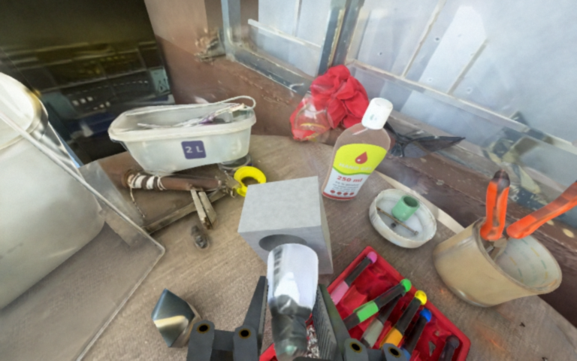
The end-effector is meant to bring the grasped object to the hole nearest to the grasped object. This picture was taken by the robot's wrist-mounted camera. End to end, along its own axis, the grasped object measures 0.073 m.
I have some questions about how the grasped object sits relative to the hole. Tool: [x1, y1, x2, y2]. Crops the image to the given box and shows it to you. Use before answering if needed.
[240, 180, 410, 350]
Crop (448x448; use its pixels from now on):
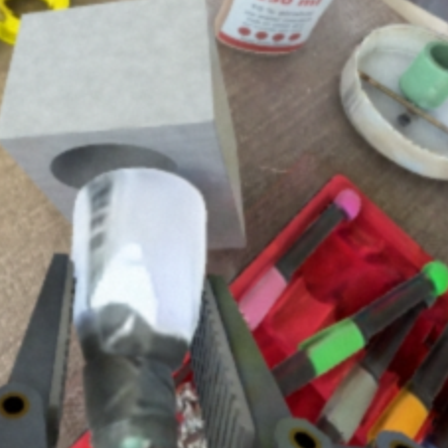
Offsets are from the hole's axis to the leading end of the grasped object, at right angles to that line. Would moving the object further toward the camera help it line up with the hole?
Yes
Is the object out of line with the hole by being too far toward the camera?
No
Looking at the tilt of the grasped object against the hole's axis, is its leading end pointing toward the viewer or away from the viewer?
Away
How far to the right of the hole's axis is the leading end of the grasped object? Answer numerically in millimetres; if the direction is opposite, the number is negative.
9.3
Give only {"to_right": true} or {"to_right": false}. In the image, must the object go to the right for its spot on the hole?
{"to_right": false}
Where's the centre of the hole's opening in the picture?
(114, 171)
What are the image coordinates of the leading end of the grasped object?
(139, 197)
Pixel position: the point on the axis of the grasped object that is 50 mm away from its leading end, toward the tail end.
(134, 369)
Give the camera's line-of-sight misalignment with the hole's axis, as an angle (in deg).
66°
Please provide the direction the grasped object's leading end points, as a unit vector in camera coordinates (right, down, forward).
[0.05, -0.64, 0.76]
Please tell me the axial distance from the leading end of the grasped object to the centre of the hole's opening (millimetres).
7.7 mm
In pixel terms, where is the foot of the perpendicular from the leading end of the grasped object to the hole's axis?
(112, 193)
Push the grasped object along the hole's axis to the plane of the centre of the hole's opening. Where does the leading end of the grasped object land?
(140, 175)
